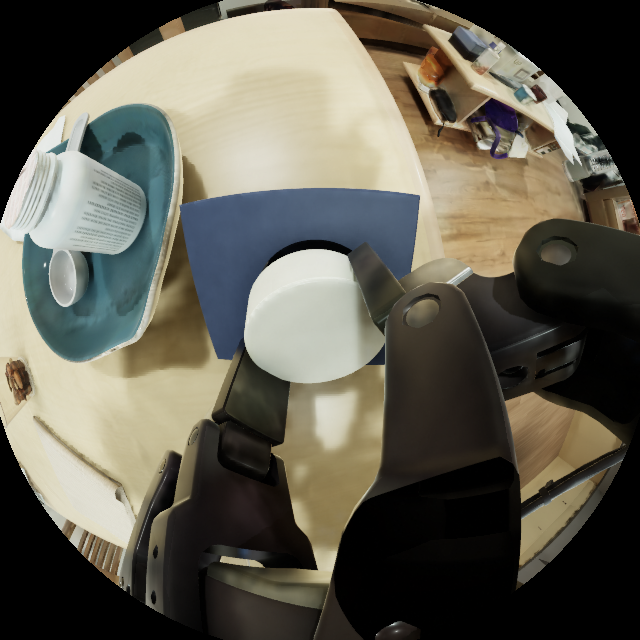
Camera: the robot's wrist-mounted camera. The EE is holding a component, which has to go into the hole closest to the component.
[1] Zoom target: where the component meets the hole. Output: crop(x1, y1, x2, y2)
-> crop(200, 160, 460, 420)
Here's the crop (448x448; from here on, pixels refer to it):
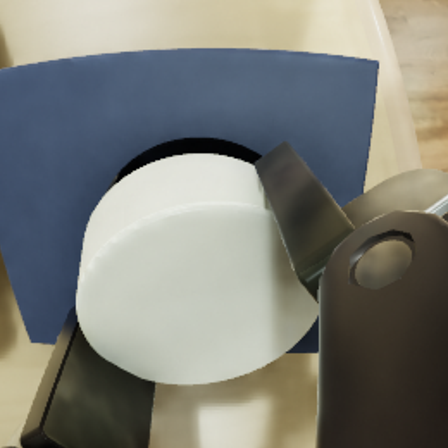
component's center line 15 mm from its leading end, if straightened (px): (187, 298)
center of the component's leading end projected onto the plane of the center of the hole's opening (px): (196, 240)
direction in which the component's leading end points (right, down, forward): [-0.14, -0.66, 0.74]
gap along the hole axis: 0.006 m
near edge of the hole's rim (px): (214, 138)
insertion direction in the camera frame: [0.04, -0.55, 0.84]
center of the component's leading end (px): (194, 254)
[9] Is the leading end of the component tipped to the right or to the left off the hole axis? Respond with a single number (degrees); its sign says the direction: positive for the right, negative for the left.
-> -12
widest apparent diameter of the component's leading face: 217 px
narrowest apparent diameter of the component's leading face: 172 px
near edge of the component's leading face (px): (210, 153)
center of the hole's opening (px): (200, 241)
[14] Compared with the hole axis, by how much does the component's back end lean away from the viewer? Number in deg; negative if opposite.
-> +7
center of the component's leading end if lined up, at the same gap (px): (198, 255)
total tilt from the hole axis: 14°
